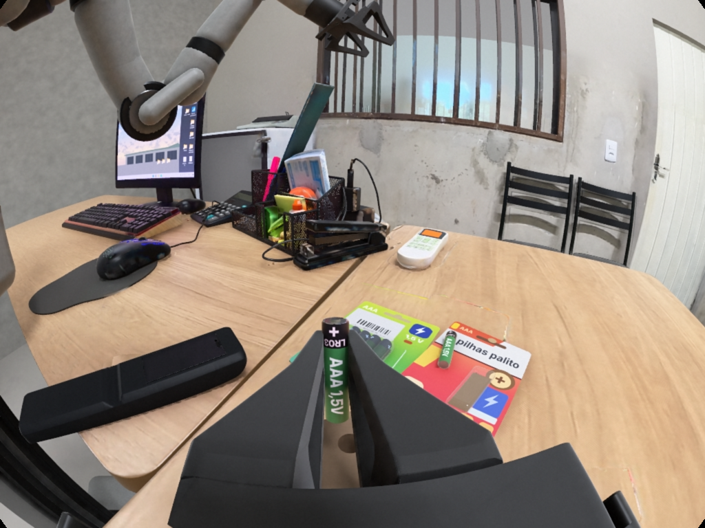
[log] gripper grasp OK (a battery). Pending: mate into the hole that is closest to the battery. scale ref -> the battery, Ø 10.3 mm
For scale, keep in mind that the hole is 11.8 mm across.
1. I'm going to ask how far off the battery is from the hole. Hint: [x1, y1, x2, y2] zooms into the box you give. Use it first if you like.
[230, 330, 420, 520]
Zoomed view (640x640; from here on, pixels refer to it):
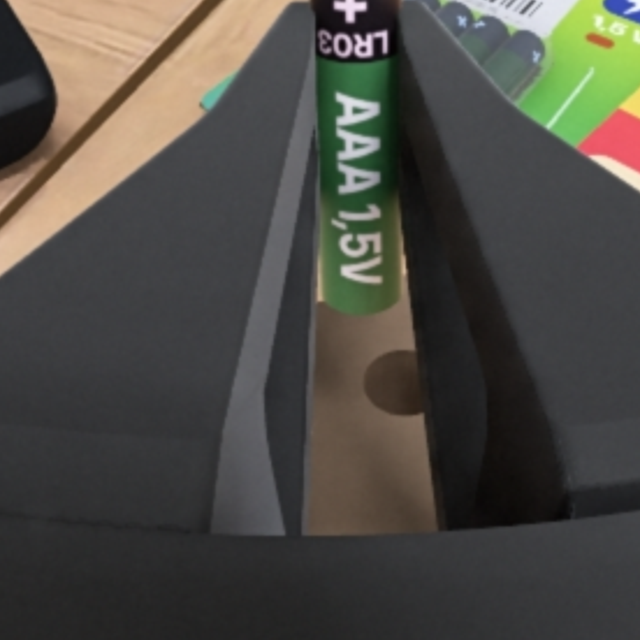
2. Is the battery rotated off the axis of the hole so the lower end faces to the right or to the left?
right
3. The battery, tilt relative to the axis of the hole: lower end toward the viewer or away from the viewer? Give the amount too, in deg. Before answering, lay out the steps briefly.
If it were straight, the battery would be seen about 37° from end-on
It's seen about 55° from end-on
Its rear end leans 55 - 37 = 18° away from the viewer, so its lower end points toward the viewer
Answer: toward, 18°
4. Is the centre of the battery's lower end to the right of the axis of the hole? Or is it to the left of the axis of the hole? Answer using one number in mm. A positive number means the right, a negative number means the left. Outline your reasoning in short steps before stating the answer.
Lower end at (361, 294), hole at (404, 382)
Gap along the axis ≈ 25.3 mm
Pushed straight in, it lands at (361, 395)
Its miss has a component of 42.8 px to the left
Scale that way ≈ 7.03 px/mm
Offset = 42.8 / 7.03 = 6.1 mm
Answer: -6.1
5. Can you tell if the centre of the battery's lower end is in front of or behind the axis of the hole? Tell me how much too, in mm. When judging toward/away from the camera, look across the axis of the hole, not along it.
in front, 2.5 mm
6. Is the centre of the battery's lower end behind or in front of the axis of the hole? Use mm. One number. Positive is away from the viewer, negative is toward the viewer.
-2.5
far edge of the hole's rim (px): (404, 350)
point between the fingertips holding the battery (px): (355, 41)
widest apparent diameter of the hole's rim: 83 px
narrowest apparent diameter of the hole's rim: 66 px
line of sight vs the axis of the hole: 32°
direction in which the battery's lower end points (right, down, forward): [0.00, 0.99, 0.11]
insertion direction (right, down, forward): [-0.04, 0.92, 0.40]
